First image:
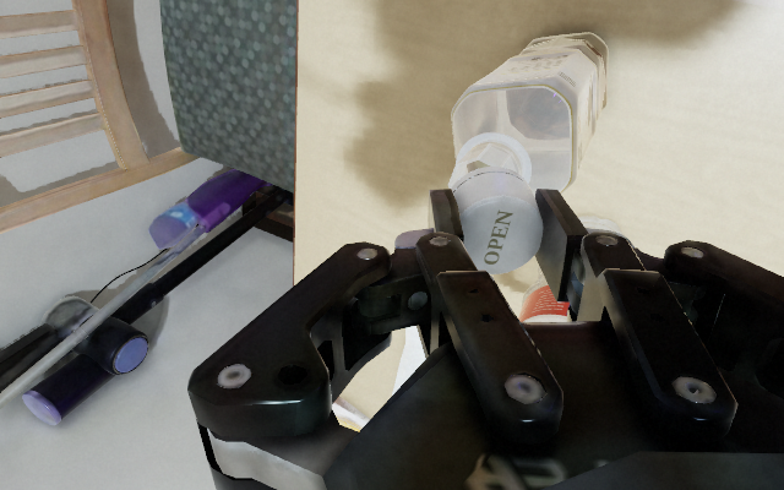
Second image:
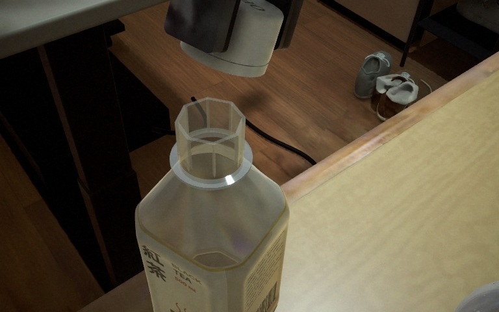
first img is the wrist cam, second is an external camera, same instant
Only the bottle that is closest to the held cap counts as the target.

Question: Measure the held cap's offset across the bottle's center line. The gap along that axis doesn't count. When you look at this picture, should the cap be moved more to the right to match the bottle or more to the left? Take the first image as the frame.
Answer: left
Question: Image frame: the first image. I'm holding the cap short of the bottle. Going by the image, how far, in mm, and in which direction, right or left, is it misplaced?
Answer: 9.7 mm, right
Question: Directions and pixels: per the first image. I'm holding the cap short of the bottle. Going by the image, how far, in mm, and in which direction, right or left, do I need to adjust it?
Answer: 9.7 mm, left
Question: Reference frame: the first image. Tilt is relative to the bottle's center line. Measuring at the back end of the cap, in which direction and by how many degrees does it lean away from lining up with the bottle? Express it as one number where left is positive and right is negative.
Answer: -24°
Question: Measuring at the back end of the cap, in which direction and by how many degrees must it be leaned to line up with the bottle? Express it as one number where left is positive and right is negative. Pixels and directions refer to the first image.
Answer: +24°
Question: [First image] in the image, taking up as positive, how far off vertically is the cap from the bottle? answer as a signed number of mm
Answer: +3.2 mm
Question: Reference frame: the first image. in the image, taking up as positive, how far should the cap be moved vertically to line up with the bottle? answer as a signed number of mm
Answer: -3.2 mm
